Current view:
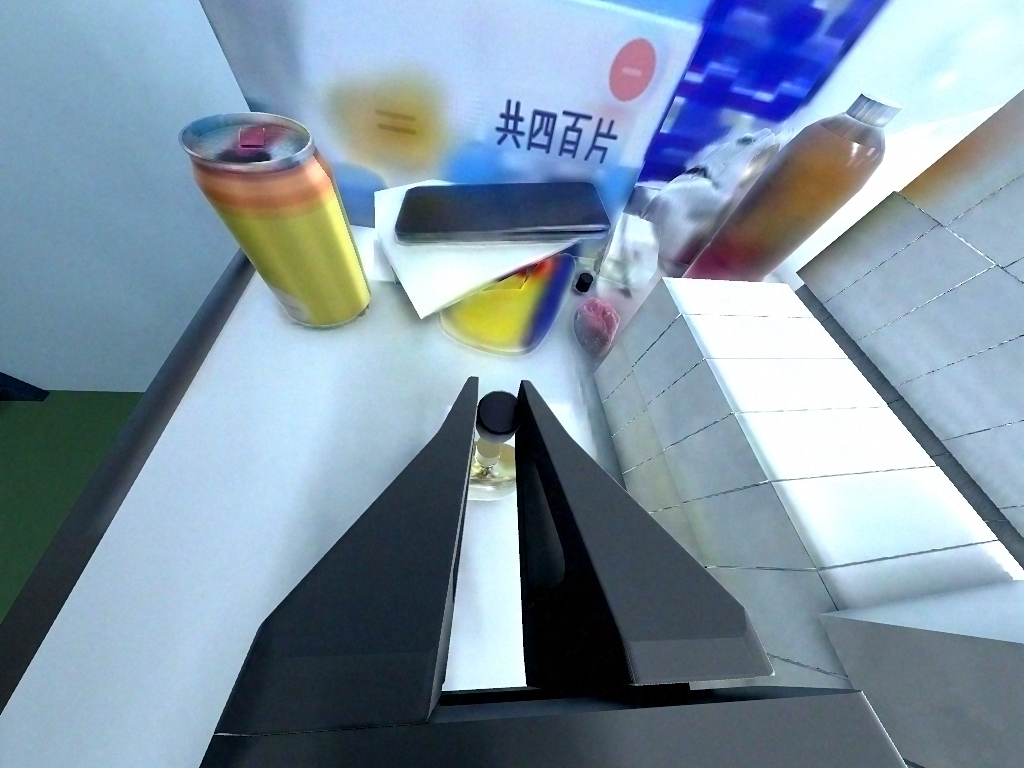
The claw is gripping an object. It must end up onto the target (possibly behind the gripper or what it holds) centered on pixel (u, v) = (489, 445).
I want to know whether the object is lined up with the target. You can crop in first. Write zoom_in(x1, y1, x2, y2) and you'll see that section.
zoom_in(450, 360, 560, 470)
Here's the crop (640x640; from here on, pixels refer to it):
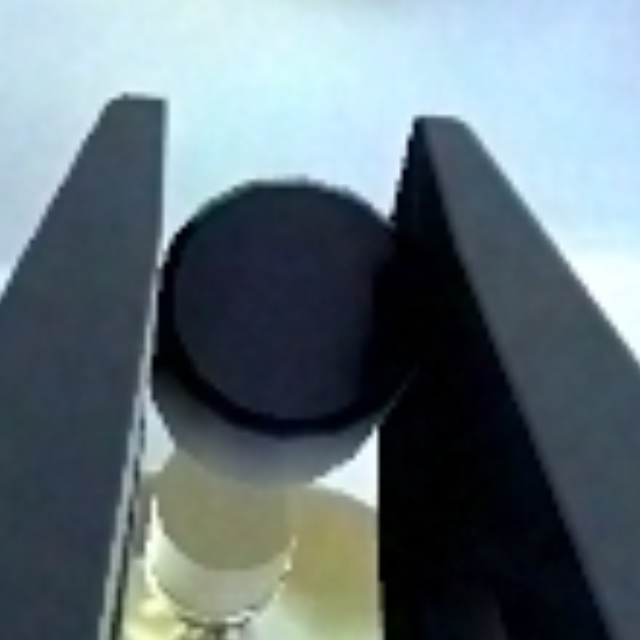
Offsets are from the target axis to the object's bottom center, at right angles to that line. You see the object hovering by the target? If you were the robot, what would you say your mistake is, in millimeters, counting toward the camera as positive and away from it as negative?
+2 mm
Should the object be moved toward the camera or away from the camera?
away from the camera
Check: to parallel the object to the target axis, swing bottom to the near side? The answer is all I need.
Yes
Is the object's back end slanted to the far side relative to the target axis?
No
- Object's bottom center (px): [270, 366]
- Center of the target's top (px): [231, 497]
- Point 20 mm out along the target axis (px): [256, 396]
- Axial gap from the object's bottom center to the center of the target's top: 29 mm
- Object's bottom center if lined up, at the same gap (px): [270, 338]
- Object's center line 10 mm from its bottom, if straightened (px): [288, 295]
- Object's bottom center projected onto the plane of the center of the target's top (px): [230, 521]
